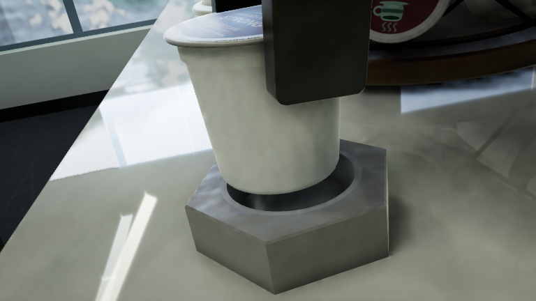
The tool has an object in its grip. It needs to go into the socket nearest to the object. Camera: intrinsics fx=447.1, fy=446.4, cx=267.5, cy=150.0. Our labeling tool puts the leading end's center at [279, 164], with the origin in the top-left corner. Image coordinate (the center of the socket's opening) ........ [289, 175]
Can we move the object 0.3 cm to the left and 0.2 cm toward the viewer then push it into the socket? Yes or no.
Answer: No. That move goes the wrong way. Shift the object 0.3 cm to the right and 0.2 cm toward the viewer. Then guide it straight in.
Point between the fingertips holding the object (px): [276, 71]
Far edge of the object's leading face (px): [276, 140]
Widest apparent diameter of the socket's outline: 130 px
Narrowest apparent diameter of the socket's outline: 62 px
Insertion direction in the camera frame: [0.15, 0.89, 0.43]
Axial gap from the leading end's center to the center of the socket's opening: 0.3 cm
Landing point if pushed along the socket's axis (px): [280, 174]
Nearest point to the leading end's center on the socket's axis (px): [288, 165]
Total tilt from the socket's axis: 1.3°
